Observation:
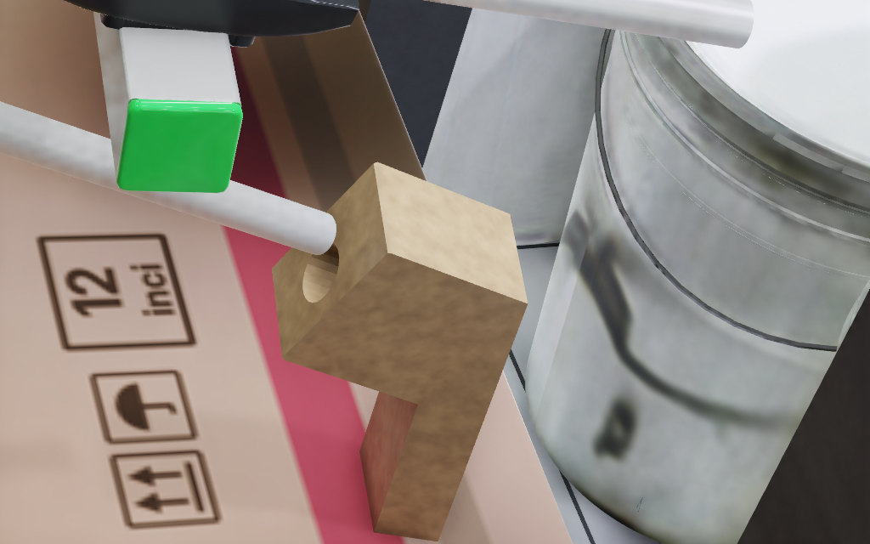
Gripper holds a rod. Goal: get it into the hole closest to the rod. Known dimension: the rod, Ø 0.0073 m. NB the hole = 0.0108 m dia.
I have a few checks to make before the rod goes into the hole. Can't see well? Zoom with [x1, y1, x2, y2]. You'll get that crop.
[110, 10, 460, 360]
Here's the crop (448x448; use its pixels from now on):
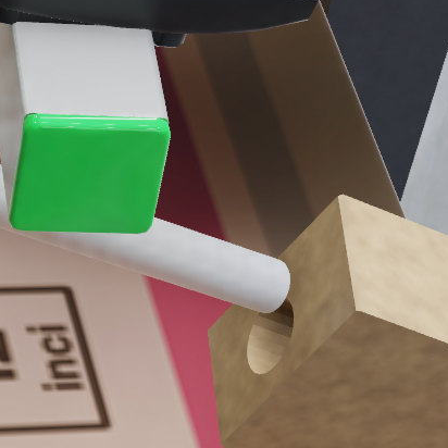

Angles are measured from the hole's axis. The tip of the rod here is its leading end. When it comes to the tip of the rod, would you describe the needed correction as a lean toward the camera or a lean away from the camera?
Toward

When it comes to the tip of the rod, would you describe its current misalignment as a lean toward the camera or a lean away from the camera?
Away

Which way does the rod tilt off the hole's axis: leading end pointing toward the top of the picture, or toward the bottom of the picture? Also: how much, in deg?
up, 1°

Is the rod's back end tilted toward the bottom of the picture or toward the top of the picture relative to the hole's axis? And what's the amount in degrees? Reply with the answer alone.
down, 1°

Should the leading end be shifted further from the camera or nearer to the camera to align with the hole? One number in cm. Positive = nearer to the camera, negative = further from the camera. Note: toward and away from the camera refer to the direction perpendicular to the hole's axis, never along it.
-0.6

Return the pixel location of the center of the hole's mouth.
(270,335)

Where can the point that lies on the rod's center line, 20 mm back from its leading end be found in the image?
(158,249)

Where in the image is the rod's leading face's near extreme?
(288,292)

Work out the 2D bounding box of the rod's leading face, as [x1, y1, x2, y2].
[250, 259, 290, 313]

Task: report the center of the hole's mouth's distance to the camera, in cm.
41.6 cm

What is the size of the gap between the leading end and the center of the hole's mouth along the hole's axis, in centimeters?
0.6 cm

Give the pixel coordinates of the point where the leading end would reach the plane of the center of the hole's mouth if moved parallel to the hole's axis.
(306,299)
